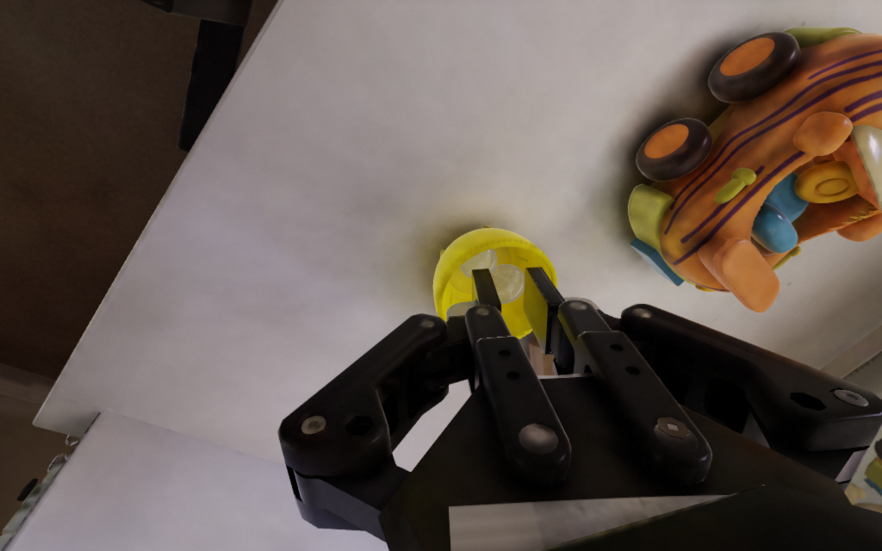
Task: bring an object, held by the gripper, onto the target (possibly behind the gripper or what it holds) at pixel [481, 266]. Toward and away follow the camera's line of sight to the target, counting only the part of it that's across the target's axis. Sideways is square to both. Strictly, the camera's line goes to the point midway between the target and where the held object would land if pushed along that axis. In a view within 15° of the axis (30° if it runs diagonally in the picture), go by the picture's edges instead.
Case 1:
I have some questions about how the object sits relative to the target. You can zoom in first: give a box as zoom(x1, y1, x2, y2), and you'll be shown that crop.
zoom(450, 200, 550, 300)
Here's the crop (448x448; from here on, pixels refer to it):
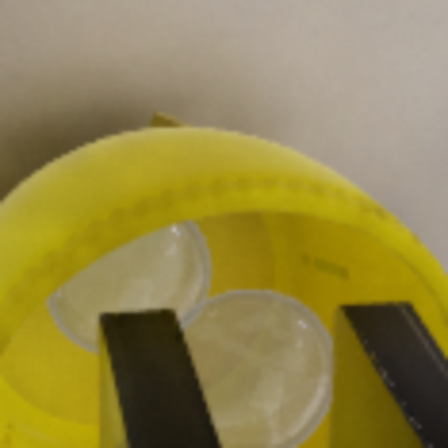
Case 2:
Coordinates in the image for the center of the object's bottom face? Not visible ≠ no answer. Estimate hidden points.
[238, 364]
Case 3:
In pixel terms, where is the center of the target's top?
[141, 298]
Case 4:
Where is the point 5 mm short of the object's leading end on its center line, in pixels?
[247, 393]
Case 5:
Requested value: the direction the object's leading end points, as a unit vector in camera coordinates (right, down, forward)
[-0.04, -0.56, 0.83]
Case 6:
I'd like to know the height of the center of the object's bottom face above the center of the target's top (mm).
23.7
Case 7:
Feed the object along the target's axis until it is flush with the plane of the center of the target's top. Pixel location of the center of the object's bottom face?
[169, 259]
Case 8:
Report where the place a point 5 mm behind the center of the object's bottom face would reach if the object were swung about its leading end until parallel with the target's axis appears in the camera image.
[255, 390]
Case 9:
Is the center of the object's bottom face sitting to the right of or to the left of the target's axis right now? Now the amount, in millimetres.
5.1 mm right
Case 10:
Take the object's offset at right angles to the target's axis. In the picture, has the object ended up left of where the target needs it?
No
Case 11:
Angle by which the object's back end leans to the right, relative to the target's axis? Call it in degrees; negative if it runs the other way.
-10
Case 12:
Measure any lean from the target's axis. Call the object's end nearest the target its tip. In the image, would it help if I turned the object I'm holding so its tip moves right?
No
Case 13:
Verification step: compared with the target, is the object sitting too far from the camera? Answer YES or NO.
NO
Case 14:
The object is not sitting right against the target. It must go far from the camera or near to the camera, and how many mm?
Far from the camera, by 2.5 mm.
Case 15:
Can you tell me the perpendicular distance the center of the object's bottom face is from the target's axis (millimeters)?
5.7
